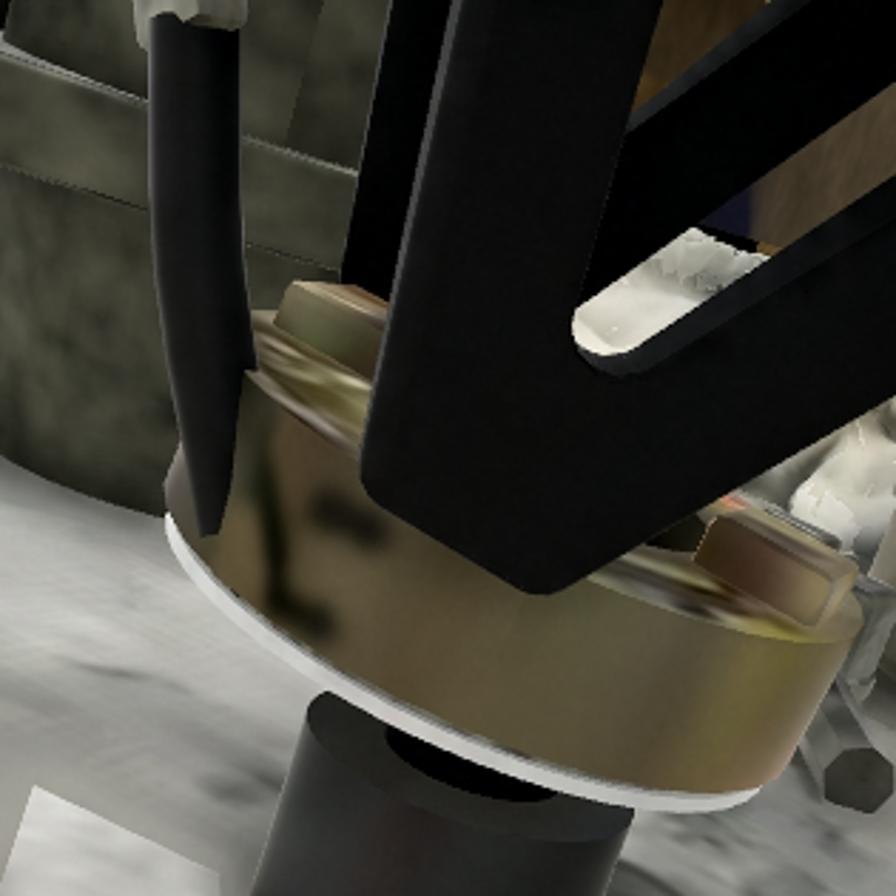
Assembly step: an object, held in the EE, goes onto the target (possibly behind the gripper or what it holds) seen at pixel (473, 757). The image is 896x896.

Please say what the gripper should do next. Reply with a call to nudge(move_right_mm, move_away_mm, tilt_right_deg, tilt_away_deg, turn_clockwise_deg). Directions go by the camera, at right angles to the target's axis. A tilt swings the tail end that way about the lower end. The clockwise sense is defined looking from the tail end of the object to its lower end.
nudge(2.8, -11.1, -6, 2, 0)
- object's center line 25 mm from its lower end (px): [609, 349]
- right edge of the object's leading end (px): [766, 762]
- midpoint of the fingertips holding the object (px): [421, 421]
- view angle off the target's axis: 70 deg
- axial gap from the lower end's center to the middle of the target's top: 6.4 mm
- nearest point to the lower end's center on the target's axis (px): [499, 682]
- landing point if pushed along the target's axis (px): [454, 701]
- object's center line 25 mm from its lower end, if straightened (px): [578, 334]
